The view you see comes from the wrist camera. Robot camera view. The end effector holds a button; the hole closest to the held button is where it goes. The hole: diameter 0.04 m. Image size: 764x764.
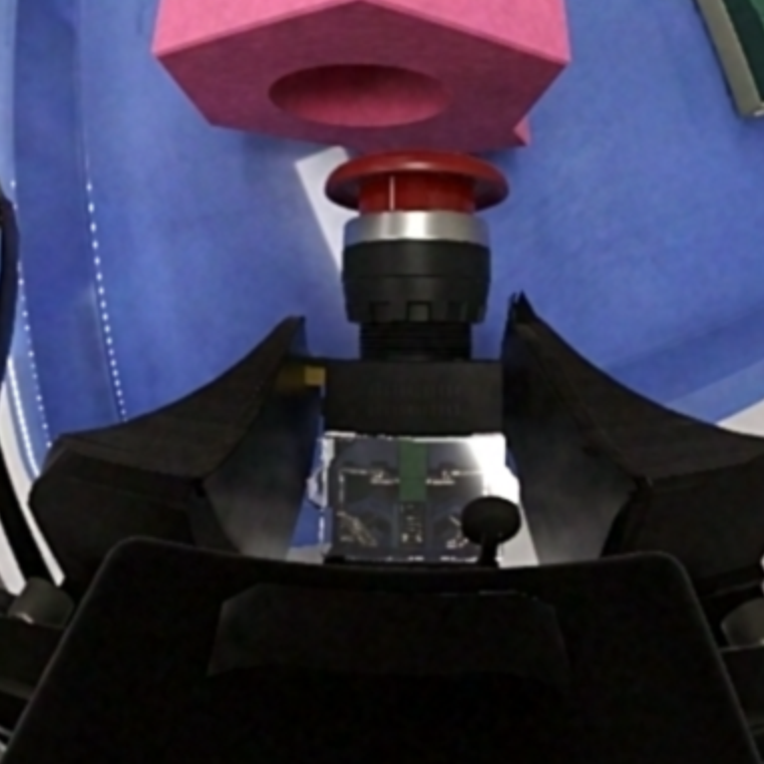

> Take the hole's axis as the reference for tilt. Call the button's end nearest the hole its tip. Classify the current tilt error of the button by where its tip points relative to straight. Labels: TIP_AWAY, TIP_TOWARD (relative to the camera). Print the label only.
TIP_AWAY
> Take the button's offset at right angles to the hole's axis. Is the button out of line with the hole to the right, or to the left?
right
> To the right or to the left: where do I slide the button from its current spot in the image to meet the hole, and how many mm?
To the left, 11.9 mm
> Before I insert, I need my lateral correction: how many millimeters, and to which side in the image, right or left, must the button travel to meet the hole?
11.9 mm, left
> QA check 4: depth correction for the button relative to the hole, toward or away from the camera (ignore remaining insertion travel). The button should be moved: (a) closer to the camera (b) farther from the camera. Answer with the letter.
b
